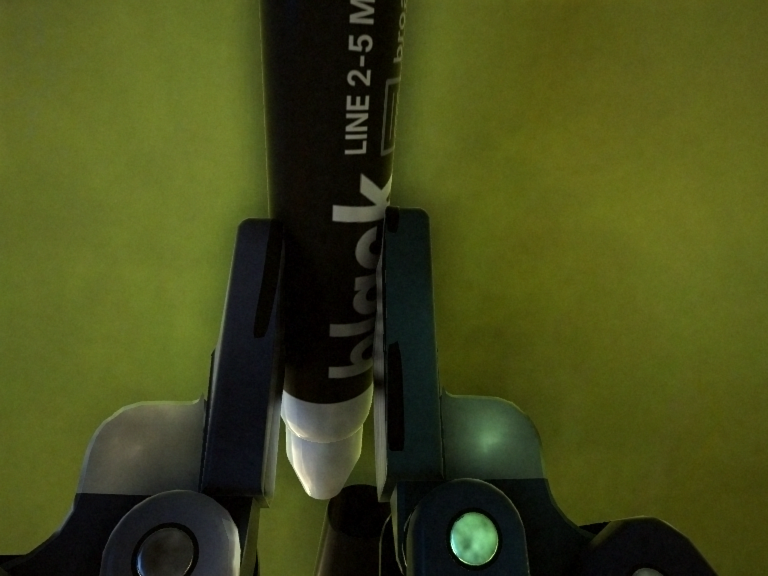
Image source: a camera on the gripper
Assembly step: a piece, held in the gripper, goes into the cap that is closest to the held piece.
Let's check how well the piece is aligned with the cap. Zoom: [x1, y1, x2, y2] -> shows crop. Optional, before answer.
[150, 156, 570, 576]
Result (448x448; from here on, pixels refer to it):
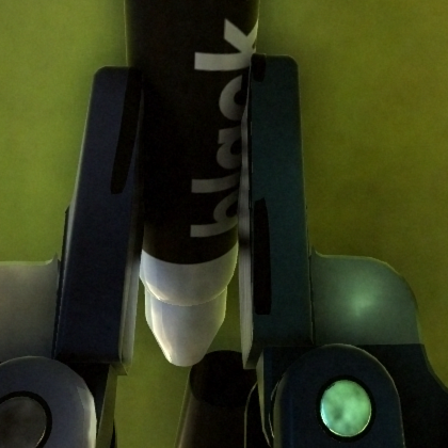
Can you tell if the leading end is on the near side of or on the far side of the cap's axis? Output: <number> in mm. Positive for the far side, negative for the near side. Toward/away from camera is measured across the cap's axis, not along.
1.1
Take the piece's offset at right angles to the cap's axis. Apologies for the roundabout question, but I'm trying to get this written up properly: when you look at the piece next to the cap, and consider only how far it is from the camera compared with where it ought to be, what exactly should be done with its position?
Move it closer to the camera
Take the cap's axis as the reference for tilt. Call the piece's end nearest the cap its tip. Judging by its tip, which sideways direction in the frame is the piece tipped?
Right
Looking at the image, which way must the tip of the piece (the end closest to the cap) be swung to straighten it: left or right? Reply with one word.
left
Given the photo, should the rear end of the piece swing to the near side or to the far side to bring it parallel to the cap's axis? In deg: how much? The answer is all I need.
far side, 8°
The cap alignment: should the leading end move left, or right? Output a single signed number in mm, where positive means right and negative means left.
8.8
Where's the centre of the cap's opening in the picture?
[227, 378]
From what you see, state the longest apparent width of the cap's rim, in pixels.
76 px
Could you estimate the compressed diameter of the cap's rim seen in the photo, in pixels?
57 px
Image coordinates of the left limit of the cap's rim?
[189, 374]
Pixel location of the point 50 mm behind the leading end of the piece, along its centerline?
[190, 112]
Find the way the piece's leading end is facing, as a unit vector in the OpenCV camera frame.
[-0.07, 0.87, 0.48]
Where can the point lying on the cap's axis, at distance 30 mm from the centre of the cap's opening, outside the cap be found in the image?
[245, 243]
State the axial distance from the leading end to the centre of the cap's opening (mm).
5.1 mm
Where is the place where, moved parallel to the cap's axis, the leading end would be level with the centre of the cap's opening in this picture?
[183, 370]
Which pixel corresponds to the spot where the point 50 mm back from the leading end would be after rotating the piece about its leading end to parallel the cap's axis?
[207, 97]
